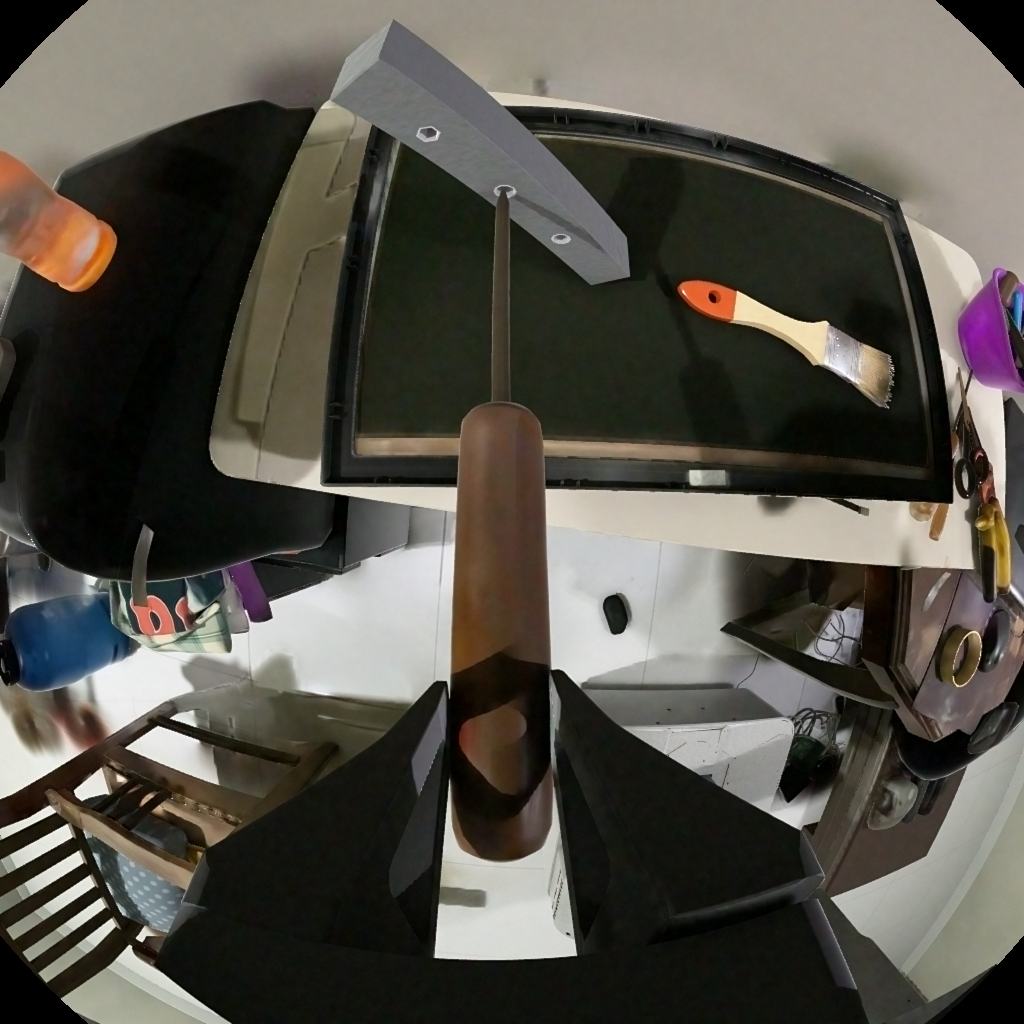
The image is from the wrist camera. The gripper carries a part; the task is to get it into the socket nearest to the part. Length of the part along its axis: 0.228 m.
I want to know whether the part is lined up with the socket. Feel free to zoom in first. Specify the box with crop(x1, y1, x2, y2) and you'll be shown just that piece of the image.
crop(460, 160, 560, 260)
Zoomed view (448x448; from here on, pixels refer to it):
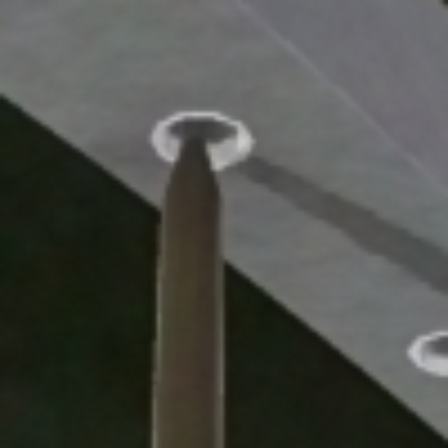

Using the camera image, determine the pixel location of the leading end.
(193, 146)

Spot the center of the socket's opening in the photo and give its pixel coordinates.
(202, 140)

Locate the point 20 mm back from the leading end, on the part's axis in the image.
(191, 272)

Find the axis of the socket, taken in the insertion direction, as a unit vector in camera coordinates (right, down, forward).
[0.02, -1.00, 0.00]

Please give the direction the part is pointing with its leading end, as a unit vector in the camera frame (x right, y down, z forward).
[0.00, -0.97, 0.26]

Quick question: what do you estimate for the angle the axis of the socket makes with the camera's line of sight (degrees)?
50

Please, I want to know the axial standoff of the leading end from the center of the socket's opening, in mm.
2.0

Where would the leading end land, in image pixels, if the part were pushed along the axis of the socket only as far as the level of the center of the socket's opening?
(194, 131)

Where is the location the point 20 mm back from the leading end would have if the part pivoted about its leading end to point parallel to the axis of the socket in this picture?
(186, 311)

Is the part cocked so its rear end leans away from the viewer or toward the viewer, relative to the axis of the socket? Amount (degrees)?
15° toward

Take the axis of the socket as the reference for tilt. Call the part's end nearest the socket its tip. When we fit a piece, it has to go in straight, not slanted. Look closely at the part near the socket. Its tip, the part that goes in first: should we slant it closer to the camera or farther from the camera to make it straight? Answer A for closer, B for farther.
A

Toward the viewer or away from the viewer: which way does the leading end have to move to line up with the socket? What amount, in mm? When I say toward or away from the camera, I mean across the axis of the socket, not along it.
1.5 mm away

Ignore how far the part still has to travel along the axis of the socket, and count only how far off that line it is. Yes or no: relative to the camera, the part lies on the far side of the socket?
No

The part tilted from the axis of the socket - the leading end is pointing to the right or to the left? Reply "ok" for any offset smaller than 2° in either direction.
ok
